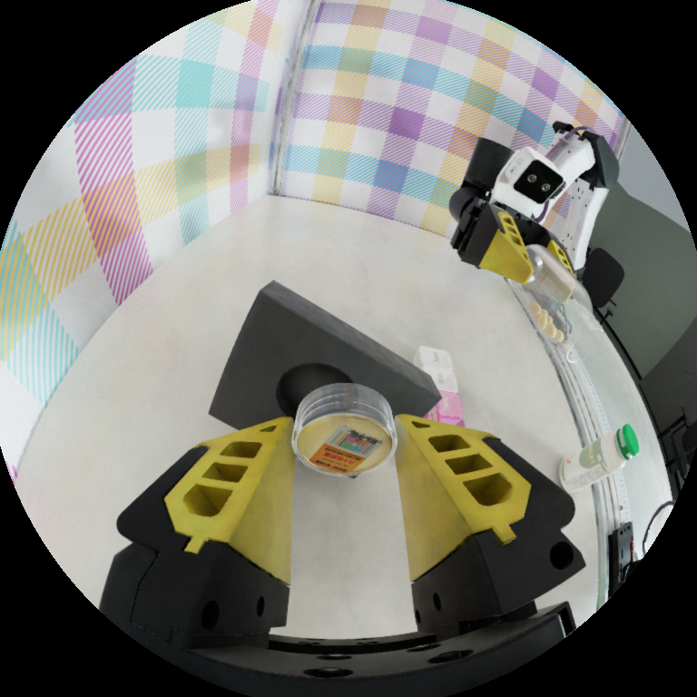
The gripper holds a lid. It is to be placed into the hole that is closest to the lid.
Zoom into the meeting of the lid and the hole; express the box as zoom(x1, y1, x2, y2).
zoom(280, 280, 500, 500)
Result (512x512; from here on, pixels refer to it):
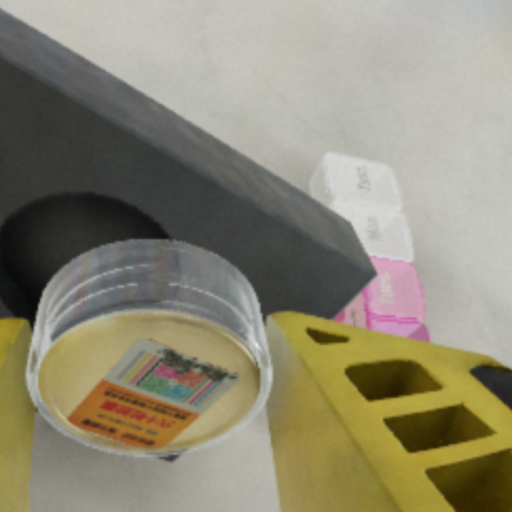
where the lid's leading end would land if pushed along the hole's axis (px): (148, 263)
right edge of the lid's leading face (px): (257, 331)
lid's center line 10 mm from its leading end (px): (149, 370)

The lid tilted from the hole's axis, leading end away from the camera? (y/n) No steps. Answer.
no

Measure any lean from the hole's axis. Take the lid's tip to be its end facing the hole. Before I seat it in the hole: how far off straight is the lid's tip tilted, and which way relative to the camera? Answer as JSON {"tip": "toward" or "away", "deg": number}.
{"tip": "toward", "deg": 2}
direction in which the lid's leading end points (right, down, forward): [-0.02, -0.47, 0.88]
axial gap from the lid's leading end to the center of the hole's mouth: 19 mm
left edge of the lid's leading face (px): (38, 318)

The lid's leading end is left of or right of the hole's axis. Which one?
right

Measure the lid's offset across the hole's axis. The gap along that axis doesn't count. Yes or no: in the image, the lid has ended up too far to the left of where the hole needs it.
No

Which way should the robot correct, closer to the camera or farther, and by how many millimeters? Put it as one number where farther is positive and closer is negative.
+4 mm
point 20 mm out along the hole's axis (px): (74, 344)
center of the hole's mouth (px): (83, 276)
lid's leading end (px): (149, 327)
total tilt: 2 degrees
